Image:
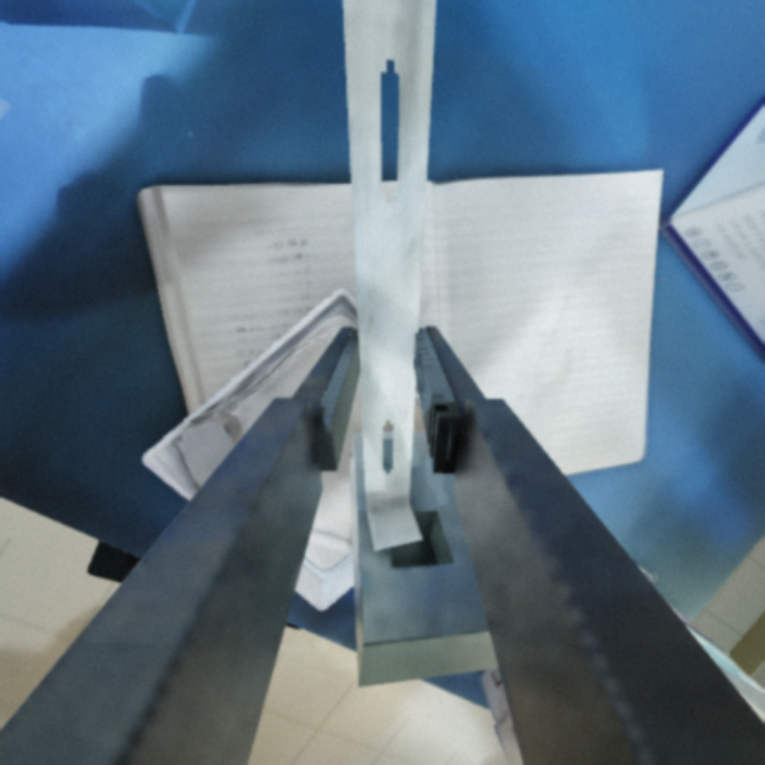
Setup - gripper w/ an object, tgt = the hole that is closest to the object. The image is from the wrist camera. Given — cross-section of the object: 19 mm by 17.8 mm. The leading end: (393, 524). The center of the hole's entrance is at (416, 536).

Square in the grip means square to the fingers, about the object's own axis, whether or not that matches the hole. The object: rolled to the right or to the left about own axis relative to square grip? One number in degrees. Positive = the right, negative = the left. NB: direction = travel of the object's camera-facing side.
14

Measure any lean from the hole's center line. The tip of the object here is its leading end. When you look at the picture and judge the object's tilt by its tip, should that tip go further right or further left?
The tip should go further left.

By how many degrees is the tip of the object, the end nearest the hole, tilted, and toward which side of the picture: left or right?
5° to the right

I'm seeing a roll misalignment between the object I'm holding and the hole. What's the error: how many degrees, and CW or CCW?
6° CCW

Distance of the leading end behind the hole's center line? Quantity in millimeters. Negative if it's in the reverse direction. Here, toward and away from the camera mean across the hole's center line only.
1

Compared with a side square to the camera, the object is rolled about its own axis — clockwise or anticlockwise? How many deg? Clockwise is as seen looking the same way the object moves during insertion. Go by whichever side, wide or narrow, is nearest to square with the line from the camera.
anticlockwise, 16 deg

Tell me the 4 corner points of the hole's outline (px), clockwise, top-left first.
(383, 513), (436, 510), (454, 563), (390, 568)

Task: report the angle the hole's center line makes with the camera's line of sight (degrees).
36 deg

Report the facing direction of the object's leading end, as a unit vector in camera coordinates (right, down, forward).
[0.01, 0.89, 0.45]

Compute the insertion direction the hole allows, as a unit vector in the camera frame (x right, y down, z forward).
[-0.08, 0.89, 0.46]

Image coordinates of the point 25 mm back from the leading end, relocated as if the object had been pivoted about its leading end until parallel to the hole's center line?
(399, 479)

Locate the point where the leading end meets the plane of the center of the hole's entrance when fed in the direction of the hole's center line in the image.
(392, 528)

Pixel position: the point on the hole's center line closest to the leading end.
(417, 532)

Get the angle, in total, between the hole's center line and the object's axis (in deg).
5 deg
